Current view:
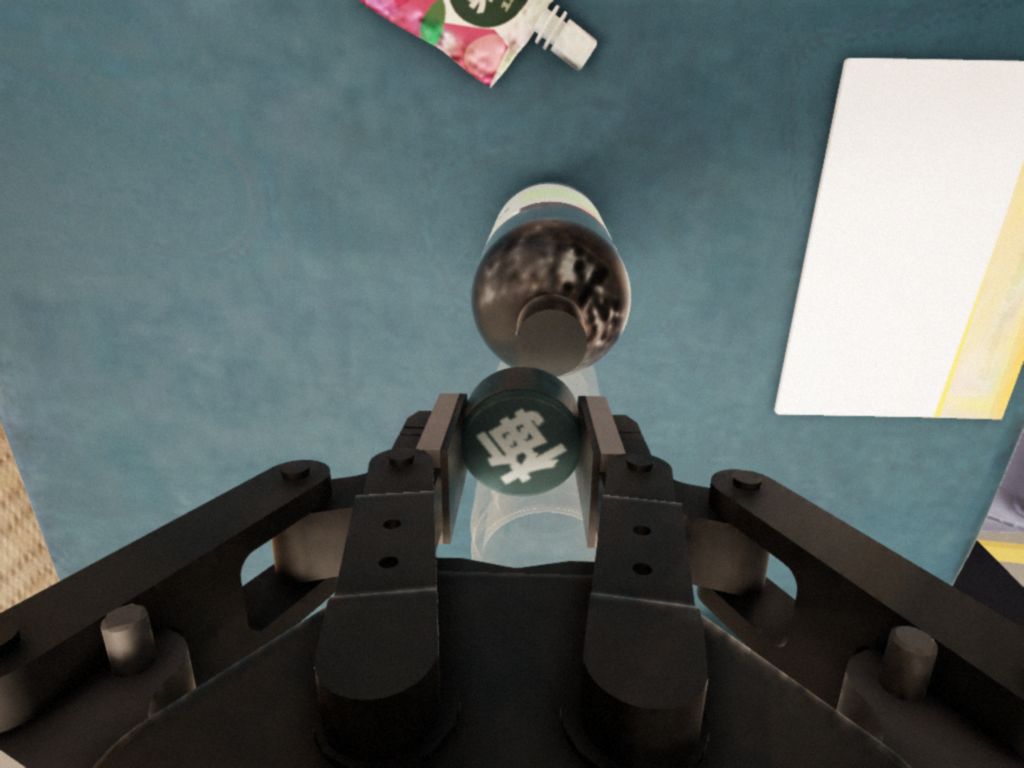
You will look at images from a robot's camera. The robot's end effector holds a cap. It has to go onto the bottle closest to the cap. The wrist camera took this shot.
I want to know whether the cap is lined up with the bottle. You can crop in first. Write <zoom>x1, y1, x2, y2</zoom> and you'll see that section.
<zoom>390, 270, 620, 500</zoom>
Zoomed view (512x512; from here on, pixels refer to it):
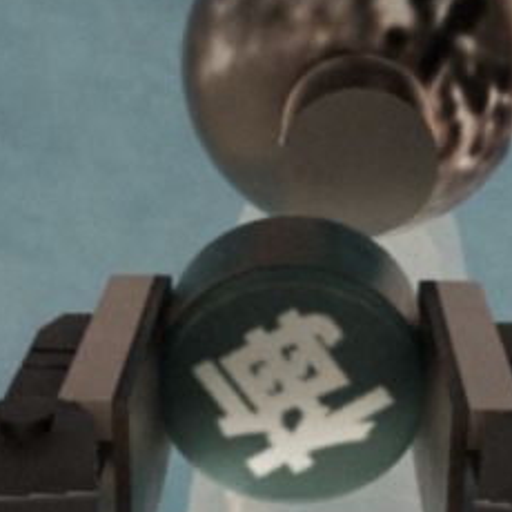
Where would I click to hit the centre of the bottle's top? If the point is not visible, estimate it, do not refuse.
(358, 164)
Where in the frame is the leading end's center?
(294, 330)
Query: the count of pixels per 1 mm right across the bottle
6.7
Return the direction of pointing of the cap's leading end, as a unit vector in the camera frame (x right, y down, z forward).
[0.03, -0.42, 0.91]
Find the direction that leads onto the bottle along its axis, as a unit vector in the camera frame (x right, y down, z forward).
[0.05, -0.42, 0.91]
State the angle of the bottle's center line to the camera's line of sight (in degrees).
20.9 degrees
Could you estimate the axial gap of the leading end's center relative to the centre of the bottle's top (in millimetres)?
50.4 mm
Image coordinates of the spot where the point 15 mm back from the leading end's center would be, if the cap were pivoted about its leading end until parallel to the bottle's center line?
(289, 395)
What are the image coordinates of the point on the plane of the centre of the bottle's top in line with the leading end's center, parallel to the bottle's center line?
(304, 174)
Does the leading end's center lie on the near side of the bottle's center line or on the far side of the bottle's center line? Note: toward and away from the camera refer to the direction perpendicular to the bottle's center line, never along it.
far side
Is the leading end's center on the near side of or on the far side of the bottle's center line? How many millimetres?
far side, 1.7 mm
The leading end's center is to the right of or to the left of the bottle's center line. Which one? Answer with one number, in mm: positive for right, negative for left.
-8.2
